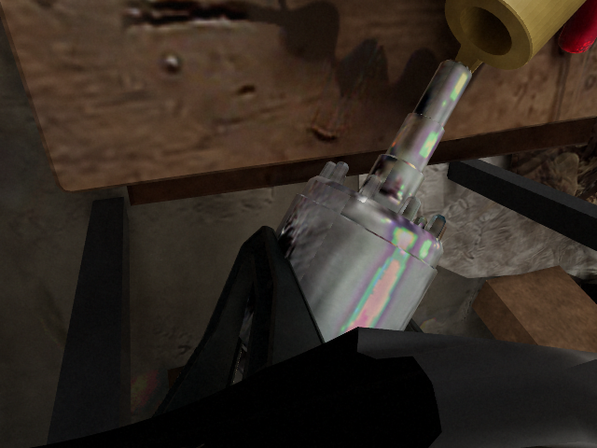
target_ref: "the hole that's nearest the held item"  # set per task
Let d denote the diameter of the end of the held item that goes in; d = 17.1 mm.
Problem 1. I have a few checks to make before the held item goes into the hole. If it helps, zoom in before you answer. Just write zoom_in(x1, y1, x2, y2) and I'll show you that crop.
zoom_in(250, 0, 590, 340)
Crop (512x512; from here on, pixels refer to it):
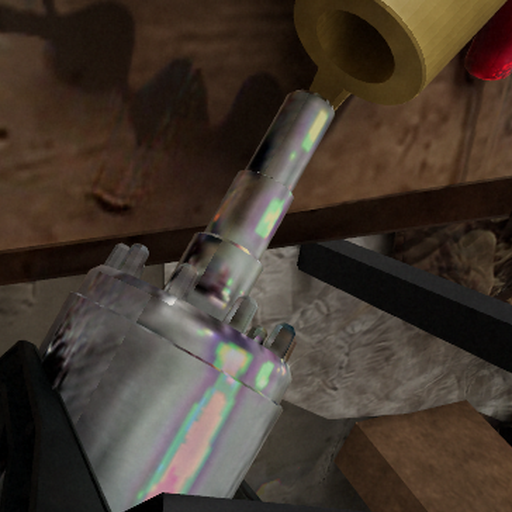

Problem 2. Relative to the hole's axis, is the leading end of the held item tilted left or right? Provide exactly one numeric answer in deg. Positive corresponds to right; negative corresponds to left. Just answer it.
-14

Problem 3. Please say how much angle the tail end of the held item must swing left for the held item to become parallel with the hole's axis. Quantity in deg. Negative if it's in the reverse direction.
14

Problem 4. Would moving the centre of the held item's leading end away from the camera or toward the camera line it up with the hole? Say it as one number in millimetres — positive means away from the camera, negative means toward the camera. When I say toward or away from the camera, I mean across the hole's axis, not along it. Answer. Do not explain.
-8.6

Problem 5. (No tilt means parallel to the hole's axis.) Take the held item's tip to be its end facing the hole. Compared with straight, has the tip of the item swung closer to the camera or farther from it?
farther

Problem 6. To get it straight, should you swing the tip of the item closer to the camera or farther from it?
closer

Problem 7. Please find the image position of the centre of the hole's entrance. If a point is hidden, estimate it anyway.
[354, 48]

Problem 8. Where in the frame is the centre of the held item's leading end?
[312, 102]

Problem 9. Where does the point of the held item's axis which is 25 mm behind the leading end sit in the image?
[257, 201]

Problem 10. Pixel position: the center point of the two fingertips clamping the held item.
[104, 404]

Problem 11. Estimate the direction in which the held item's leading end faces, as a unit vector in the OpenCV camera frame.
[0.49, -0.87, -0.04]

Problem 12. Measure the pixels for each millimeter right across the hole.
4.8

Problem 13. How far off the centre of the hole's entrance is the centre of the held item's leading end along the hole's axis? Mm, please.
10.0 mm

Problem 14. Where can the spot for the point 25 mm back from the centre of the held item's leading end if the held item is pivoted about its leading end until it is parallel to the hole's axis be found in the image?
[234, 186]

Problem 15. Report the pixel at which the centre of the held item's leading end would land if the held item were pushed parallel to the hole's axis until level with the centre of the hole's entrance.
[344, 68]

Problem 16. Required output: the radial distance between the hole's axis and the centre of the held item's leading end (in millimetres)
8.7 mm
